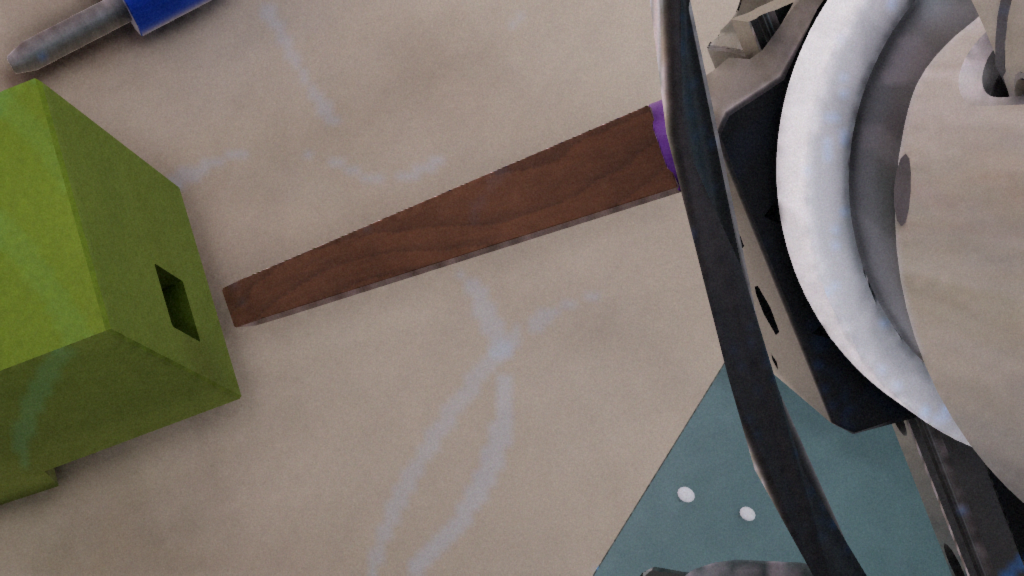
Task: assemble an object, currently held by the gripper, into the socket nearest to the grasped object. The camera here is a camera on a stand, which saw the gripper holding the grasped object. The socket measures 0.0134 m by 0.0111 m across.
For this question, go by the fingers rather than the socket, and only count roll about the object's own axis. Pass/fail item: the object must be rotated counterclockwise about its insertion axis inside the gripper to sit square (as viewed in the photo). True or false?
True
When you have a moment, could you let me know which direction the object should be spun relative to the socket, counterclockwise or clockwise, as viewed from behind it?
Clockwise
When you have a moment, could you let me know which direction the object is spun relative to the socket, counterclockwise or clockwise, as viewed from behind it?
Counterclockwise
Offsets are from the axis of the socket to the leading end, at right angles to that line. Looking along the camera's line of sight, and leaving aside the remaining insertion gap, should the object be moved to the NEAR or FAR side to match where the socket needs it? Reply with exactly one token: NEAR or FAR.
FAR
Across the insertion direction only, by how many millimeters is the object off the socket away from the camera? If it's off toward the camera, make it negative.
-4 mm
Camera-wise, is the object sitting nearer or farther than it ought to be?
nearer
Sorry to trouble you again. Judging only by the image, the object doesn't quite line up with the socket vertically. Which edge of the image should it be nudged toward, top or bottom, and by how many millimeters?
Top, 4 mm
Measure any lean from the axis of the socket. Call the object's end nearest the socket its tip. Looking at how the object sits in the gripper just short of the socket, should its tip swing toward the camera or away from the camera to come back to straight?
Its tip should swing 6° toward the camera.
